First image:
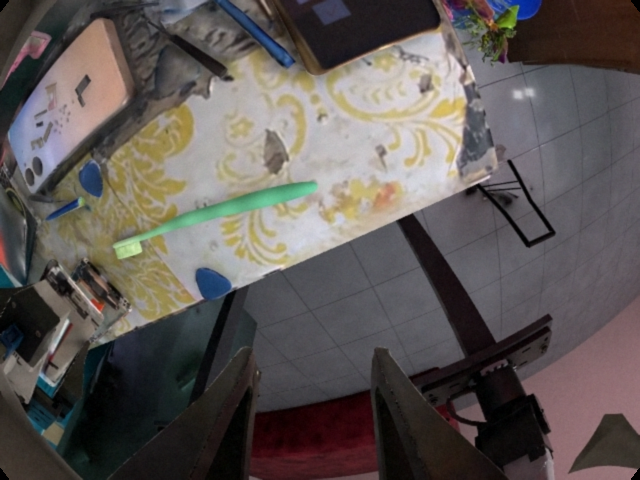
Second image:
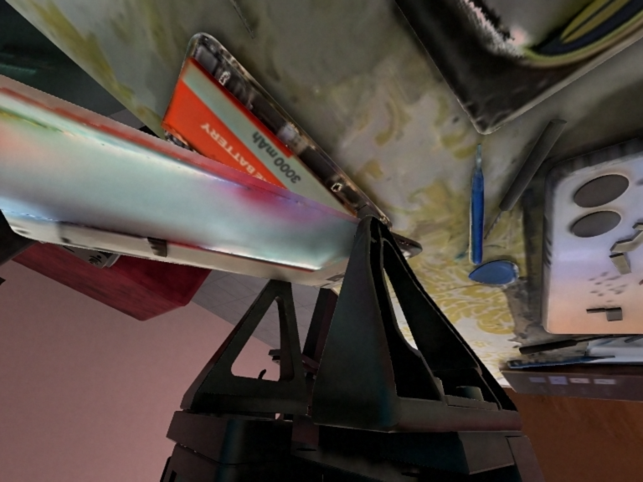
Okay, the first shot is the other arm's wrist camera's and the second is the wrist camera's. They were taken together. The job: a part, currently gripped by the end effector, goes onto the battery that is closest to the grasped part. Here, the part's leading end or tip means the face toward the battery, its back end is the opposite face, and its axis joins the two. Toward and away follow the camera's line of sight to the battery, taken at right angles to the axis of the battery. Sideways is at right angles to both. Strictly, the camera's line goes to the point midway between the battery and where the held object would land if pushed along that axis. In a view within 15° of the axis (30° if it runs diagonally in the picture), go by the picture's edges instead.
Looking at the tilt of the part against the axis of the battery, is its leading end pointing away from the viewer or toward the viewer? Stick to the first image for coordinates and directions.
away
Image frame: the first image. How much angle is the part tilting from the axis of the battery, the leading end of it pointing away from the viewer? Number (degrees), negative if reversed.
24
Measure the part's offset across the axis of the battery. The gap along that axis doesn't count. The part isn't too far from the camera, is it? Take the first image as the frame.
No, it isn't.
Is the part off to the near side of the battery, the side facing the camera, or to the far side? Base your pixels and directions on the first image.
near
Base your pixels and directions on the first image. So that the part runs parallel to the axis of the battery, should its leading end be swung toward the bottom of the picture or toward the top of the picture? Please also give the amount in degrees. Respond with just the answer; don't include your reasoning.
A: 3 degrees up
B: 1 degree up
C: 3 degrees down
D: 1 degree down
A
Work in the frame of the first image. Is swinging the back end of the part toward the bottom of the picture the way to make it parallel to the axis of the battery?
yes
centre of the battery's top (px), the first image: (80, 314)
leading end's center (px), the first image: (49, 331)
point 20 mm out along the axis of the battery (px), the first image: (71, 325)
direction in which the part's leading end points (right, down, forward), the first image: [-0.32, -0.23, 0.92]
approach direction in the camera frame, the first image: [-0.01, -0.50, 0.87]
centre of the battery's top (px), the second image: (264, 173)
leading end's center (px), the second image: (267, 238)
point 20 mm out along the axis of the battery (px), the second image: (250, 191)
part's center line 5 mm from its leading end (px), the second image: (267, 247)
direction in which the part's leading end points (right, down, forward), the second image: [-0.10, -0.87, 0.48]
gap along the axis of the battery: 52.9 mm
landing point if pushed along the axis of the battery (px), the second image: (300, 180)
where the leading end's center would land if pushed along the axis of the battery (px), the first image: (74, 300)
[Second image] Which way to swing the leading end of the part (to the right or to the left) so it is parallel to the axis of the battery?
right
